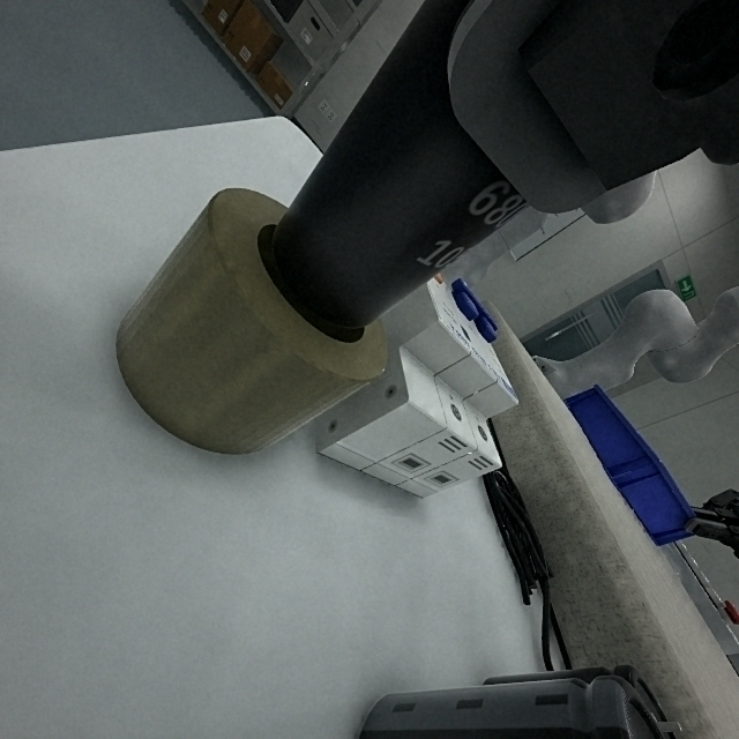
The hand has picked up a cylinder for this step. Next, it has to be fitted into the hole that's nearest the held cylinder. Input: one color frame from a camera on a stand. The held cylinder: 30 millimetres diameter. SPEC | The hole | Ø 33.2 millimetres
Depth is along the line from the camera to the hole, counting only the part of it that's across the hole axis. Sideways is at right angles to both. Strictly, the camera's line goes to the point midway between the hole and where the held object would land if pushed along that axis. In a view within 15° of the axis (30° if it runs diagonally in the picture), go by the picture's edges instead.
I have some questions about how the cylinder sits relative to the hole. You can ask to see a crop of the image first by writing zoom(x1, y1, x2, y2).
zoom(220, 70, 540, 390)
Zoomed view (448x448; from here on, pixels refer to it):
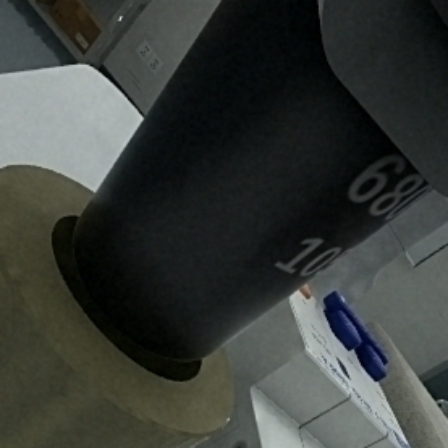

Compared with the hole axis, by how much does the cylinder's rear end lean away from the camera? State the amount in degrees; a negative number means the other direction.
-16.2

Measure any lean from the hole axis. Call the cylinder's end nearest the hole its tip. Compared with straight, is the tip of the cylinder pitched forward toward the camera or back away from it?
The tip is pitched back away from the camera.

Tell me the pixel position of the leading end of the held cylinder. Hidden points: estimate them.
(154, 283)

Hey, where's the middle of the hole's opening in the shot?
(136, 298)

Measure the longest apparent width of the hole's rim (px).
207 px

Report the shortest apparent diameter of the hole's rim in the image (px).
83 px

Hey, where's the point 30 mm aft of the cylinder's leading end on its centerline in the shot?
(290, 142)

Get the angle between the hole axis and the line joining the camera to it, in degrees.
65.7 degrees

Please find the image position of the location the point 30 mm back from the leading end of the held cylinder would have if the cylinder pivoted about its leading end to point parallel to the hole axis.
(306, 148)

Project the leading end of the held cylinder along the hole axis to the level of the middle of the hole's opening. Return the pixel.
(137, 299)
